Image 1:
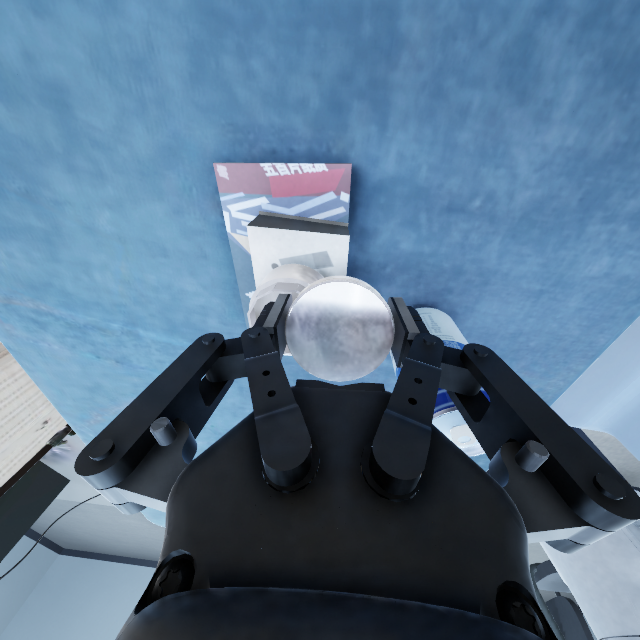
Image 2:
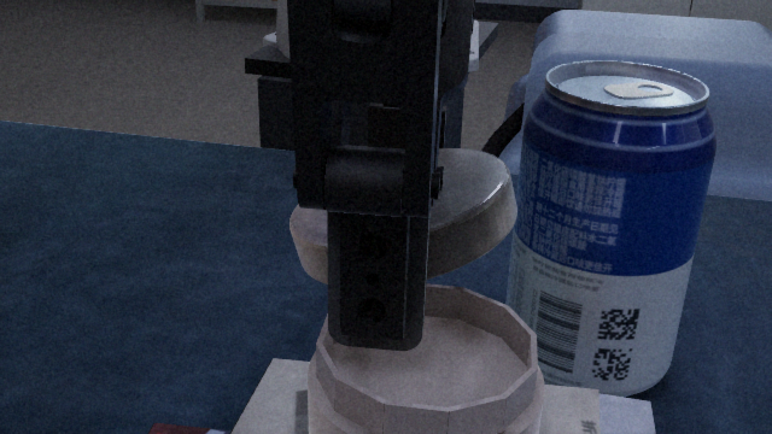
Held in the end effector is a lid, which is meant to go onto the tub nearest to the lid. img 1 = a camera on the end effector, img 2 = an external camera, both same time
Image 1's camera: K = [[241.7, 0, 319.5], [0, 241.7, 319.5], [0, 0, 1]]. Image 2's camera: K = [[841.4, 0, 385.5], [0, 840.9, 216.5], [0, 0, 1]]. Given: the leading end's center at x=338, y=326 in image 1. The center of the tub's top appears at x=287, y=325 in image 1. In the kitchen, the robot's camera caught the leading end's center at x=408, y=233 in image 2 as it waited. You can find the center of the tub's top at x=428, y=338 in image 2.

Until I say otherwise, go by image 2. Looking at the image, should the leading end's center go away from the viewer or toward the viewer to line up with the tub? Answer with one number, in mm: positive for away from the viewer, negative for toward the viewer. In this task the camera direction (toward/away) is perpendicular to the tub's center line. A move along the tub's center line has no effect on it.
-33.1
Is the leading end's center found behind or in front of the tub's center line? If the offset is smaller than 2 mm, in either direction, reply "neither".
Behind
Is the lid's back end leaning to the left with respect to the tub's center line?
Yes
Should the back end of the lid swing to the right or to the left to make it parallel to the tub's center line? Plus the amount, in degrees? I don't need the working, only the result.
15° right
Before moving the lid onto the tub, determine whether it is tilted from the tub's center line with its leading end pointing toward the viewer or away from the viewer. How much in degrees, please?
2° toward
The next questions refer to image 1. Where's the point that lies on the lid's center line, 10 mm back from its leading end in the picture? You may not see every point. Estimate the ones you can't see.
x=338, y=332
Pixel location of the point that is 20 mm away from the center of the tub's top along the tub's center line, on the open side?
x=280, y=345
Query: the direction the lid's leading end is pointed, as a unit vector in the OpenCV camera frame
[0.07, -0.30, 0.95]
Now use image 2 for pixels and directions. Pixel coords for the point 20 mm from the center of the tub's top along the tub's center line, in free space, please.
x=432, y=263
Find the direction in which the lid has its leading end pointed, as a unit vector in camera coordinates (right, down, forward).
[0.24, 0.89, 0.39]
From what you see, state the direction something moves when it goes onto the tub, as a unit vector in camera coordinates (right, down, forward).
[-0.03, 0.90, 0.44]
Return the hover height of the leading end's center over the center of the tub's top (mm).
10.2
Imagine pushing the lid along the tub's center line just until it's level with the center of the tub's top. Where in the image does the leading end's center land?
x=406, y=267
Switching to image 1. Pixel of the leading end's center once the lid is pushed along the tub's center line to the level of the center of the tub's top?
x=338, y=316
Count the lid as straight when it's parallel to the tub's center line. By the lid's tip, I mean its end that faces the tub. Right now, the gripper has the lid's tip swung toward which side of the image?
Right
